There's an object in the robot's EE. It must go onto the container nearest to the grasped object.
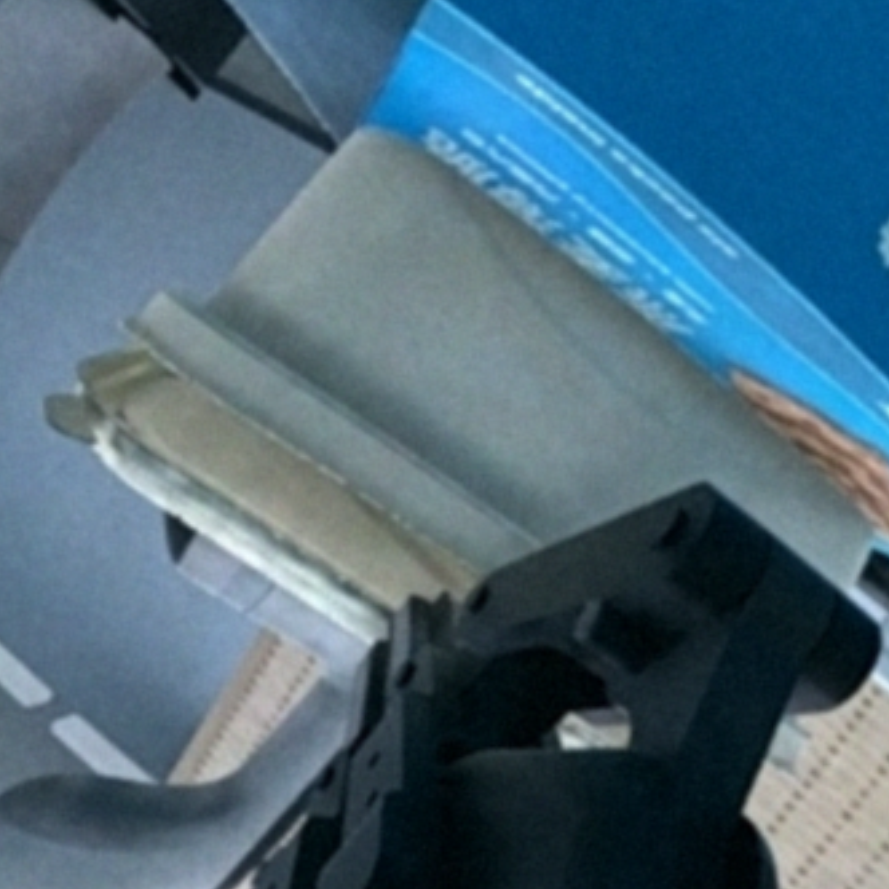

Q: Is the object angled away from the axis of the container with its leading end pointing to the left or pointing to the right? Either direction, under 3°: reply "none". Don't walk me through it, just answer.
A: none
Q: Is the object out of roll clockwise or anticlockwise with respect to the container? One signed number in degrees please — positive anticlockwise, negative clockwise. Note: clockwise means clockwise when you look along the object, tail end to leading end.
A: 6
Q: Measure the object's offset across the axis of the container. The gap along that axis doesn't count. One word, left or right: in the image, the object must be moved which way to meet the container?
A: right
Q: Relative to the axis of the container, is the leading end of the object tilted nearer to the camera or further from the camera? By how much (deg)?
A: 6° nearer
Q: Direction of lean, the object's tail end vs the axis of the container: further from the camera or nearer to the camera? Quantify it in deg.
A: 6° further
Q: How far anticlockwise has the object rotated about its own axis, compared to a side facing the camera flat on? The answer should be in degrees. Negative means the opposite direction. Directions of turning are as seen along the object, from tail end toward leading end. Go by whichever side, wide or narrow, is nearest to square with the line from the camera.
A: -11
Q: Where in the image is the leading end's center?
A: (435, 544)
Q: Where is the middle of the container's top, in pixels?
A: (464, 530)
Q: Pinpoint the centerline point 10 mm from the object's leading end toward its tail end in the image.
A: (412, 575)
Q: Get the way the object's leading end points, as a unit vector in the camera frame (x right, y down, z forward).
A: [0.58, -0.77, -0.26]
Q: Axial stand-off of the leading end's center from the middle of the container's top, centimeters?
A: 0.9 cm
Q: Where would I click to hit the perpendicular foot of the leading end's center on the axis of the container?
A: (443, 559)
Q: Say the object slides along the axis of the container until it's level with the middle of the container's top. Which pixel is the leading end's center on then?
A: (454, 517)
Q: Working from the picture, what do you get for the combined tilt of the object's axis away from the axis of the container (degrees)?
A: 6
